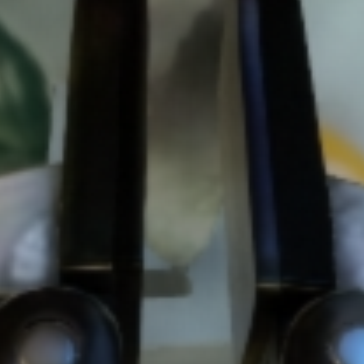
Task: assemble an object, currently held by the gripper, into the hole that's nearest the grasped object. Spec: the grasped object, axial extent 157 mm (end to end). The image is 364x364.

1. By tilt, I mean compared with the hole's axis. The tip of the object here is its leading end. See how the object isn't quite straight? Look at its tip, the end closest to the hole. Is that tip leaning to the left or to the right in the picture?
Left
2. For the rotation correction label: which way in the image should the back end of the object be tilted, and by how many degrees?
Left, 3°
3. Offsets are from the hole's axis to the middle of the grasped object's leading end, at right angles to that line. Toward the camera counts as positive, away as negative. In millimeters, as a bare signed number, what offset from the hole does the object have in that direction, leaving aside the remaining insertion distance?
-2.6
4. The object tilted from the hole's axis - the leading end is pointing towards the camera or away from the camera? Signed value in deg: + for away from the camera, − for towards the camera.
10
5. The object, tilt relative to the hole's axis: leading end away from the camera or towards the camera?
Away
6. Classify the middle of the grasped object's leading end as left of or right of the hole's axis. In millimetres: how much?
Right, 6.3 mm
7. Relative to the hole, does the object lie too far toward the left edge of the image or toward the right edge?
It lies too far toward the right edge.
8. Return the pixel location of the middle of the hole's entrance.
(134, 284)
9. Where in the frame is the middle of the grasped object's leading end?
(179, 263)
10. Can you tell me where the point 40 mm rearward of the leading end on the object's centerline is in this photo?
(183, 65)
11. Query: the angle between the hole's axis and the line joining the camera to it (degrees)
42°
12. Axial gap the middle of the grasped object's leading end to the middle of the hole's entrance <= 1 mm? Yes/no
Yes
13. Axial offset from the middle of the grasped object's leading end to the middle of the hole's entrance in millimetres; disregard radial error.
0.3 mm
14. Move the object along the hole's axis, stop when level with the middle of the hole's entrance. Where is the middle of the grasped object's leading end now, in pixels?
(179, 264)
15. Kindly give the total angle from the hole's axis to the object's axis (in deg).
11°
